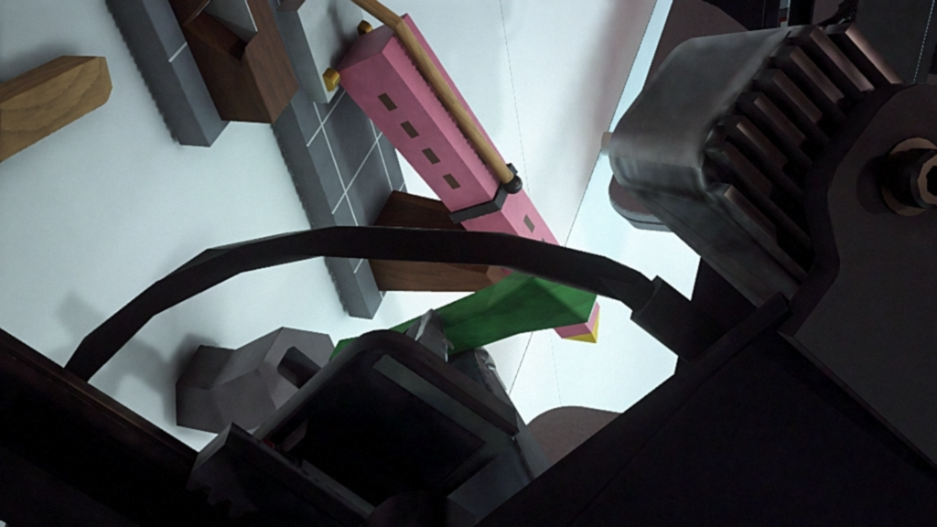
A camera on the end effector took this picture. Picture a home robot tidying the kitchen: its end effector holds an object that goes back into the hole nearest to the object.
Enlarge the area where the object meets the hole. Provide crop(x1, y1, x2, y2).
crop(210, 177, 560, 527)
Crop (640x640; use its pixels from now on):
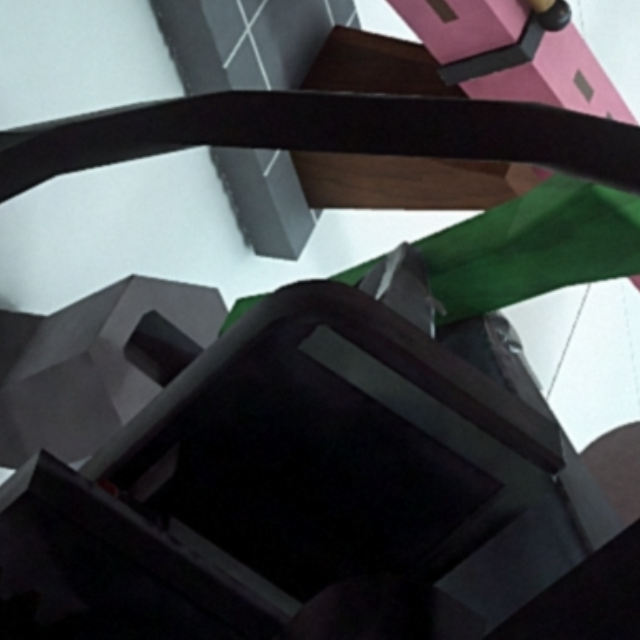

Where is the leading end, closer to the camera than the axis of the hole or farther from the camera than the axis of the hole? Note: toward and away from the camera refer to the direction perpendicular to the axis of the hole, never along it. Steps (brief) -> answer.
Leading end at [267, 346], hole at [176, 362]
Gap along the axis ≈ 31.9 mm
Pushed straight in, it lands at [156, 389]
Its miss has a component of 27.8 px closer to the camera
Scale that way ≈ 5.42 px/mm
Offset = 27.8 / 5.42 = 5.1 mm
Answer: closer

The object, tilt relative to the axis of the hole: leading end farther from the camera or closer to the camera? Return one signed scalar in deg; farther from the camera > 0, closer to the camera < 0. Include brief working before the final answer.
Leading end at [267, 346]
50 mm back along its center line: [464, 271]
If it were straight, that would be at [489, 261]
The difference has a component of 26.3 px closer to the camera
At about 5.93 px/mm, that's 26.3 / 5.93 = 4.4 mm
Its back end leans asin(4.4 / 50) = 5° that way, so its leading end points farther from the camera
Answer: +5

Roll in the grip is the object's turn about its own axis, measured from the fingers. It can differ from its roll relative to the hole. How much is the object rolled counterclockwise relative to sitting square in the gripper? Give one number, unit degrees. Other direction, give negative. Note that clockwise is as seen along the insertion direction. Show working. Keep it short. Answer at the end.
Across its leading end, its midline runs from [224, 317] to [308, 375]
Square in the fingers, that would run from [224, 316] to [308, 376]
So it's rolled about 1° counterclockwise
Answer: +1

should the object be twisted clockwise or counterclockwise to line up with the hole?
clockwise

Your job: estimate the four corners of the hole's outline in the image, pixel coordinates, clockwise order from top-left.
[148, 305], [230, 369], [203, 419], [119, 354]

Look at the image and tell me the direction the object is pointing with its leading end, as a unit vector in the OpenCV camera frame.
[-0.58, 0.27, 0.77]
